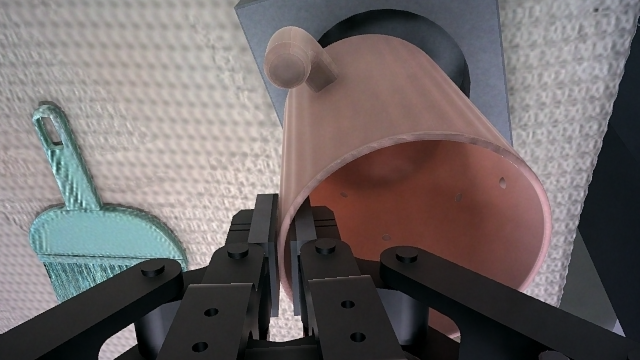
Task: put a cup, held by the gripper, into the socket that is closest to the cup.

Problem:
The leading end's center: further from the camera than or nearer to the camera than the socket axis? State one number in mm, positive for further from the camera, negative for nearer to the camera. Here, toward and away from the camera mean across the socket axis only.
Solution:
6.8
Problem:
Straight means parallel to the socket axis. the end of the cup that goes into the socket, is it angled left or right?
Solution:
left
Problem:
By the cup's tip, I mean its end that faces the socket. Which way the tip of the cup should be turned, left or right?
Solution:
It should be turned to the right.
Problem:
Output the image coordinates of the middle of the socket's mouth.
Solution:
[383, 94]
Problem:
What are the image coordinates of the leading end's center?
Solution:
[366, 115]
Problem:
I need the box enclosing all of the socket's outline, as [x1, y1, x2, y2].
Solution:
[300, 9, 470, 162]
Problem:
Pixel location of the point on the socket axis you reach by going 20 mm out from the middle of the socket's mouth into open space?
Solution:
[382, 115]
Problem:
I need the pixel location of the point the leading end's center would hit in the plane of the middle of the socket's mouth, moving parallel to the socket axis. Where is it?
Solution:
[367, 106]
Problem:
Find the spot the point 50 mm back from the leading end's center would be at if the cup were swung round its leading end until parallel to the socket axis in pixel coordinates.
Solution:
[359, 180]
